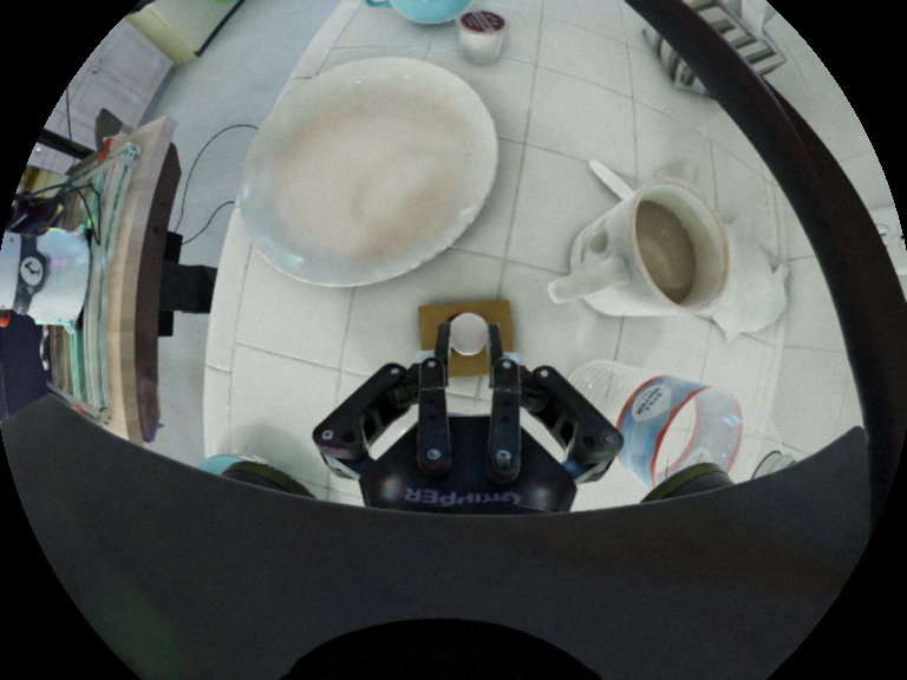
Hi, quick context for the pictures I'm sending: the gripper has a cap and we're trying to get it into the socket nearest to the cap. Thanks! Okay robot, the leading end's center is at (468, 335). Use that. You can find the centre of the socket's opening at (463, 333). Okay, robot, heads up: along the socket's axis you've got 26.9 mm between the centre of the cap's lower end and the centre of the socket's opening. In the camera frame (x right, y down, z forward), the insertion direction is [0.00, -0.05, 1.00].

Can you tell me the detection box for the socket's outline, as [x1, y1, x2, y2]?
[442, 312, 484, 354]

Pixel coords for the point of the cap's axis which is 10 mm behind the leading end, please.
(468, 333)

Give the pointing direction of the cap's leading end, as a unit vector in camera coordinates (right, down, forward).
[0.02, 0.08, 1.00]

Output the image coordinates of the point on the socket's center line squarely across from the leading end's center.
(464, 334)

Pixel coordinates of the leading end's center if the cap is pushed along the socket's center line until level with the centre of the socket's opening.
(466, 334)

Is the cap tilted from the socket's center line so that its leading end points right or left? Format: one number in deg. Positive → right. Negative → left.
+1.4

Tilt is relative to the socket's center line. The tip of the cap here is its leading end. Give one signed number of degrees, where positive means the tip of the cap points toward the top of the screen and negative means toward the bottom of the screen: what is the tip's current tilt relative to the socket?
-7.4

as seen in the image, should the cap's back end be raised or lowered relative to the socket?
it should be lowered.

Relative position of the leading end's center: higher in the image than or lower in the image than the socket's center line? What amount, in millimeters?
0 mm
